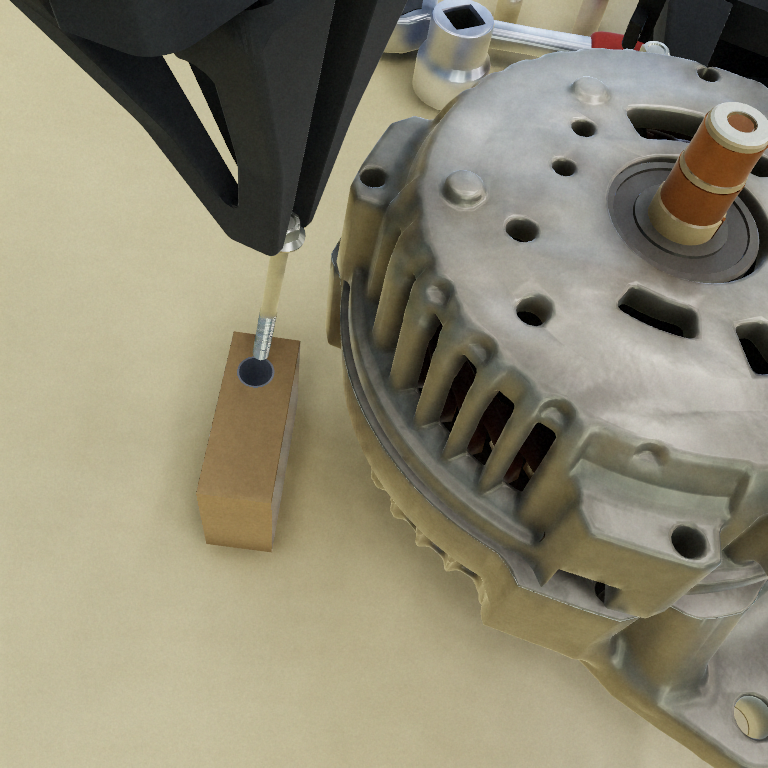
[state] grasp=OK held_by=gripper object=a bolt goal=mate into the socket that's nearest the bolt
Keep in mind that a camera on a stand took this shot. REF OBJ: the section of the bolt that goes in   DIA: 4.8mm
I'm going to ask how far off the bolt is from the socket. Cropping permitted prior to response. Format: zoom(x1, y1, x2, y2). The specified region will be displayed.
zoom(190, 260, 340, 410)
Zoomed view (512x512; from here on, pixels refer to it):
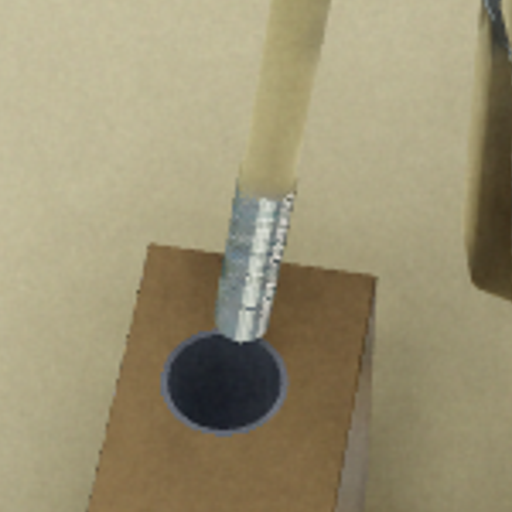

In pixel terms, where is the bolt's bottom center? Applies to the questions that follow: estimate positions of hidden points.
[241, 321]

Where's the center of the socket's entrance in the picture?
[224, 381]

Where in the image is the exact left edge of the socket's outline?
[167, 383]

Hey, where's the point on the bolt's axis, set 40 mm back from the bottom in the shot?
[289, 64]

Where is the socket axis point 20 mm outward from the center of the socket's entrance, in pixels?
[219, 251]

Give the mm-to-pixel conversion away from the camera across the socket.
9.9

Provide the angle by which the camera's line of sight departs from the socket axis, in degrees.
32°

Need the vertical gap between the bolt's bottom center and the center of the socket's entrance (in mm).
1.4 mm

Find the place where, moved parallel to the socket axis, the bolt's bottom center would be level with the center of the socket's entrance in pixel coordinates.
[241, 330]

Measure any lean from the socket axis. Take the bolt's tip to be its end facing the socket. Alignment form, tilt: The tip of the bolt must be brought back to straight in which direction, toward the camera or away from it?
The tip must be brought back 4° toward the camera.

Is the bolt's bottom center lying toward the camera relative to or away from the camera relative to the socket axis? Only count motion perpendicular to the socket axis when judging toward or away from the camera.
Away

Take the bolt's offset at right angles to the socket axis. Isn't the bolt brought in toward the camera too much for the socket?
No

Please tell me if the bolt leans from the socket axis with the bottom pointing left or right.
Left

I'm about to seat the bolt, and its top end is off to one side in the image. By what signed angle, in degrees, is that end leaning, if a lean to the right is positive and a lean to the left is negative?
6°

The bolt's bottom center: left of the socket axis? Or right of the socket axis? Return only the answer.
Right

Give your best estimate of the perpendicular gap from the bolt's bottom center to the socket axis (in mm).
5.4 mm

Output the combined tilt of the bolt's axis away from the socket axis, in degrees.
7°
